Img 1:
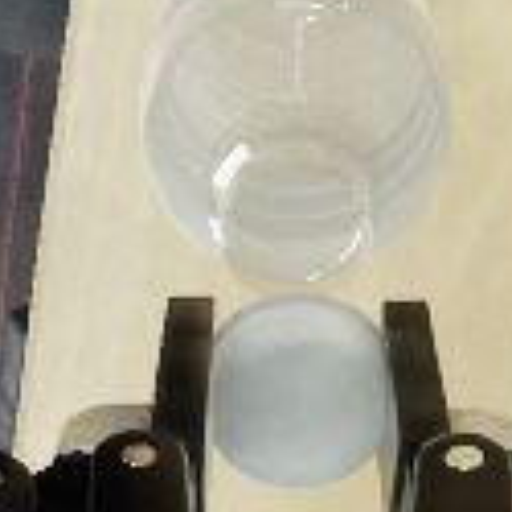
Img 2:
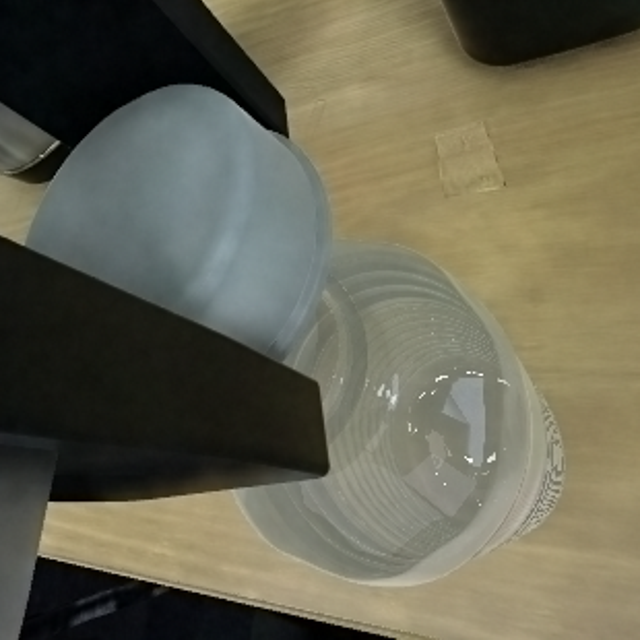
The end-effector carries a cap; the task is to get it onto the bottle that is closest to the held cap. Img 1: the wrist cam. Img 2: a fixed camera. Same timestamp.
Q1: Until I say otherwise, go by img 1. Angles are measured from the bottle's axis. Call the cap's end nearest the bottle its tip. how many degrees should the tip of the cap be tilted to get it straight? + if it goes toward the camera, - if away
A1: +4°
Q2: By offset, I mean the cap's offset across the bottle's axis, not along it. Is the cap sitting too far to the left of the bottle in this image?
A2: No
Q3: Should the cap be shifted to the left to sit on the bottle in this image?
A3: Yes
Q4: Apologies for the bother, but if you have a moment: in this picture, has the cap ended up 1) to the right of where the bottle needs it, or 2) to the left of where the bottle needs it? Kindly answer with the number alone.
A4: 1
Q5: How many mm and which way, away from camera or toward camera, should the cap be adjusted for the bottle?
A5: 10.9 mm toward the camera.
